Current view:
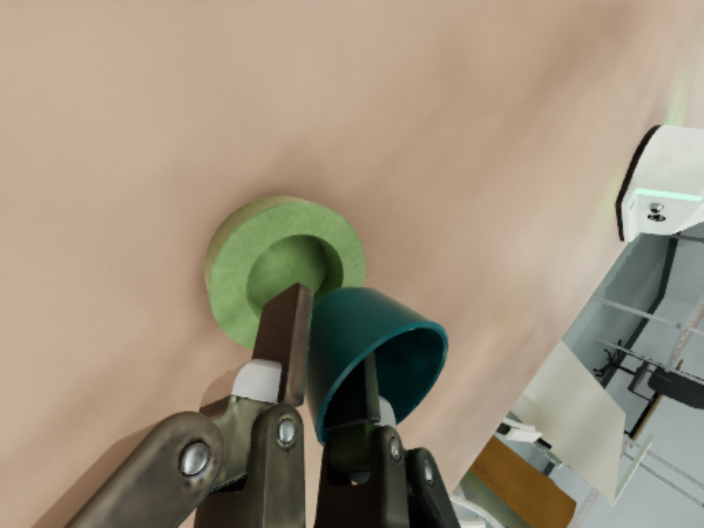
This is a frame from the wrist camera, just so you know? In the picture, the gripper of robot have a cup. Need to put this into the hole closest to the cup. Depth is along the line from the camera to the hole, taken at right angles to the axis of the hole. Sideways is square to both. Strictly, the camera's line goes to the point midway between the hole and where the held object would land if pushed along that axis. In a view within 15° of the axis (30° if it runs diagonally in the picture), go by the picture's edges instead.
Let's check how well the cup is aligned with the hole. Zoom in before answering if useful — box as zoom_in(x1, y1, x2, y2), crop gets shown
zoom_in(190, 170, 450, 430)
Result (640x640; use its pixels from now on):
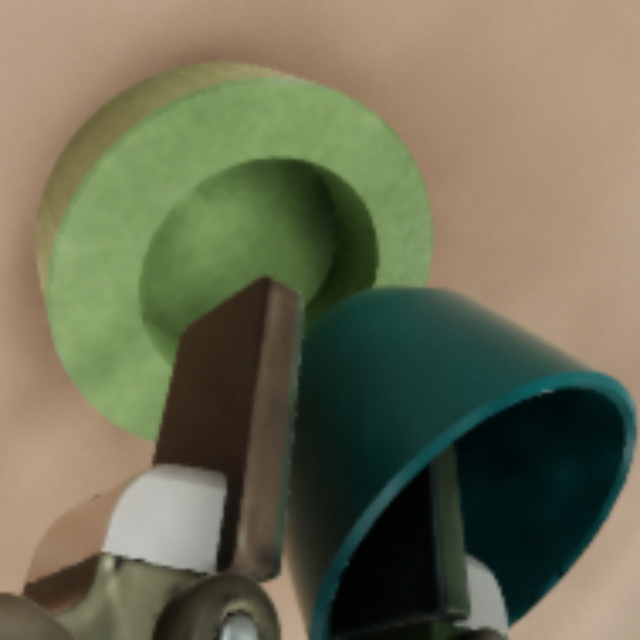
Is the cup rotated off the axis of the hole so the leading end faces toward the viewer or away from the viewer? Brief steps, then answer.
If it were straight, the cup would be seen about 43° from end-on
It's seen about 49° from end-on
Its rear end leans 49 - 43 = 6° away from the viewer, so its leading end points toward the viewer
Final answer: toward
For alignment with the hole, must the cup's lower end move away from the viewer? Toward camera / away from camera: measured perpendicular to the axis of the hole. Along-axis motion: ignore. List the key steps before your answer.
Leading end at (364, 375), hole at (270, 279)
Gap along the axis ≈ 34.1 mm
Pushed straight in, it lands at (300, 309)
Its miss has a component of 43.0 px away from the viewer
Scale that way ≈ 3.39 px/mm
Offset = 43.0 / 3.39 = 12.7 mm
Final answer: no
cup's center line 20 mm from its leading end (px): (414, 438)
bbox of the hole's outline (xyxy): [139, 157, 378, 389]
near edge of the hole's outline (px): (186, 193)
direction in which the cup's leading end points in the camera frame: [-0.52, -0.43, 0.74]
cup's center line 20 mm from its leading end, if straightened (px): (415, 427)
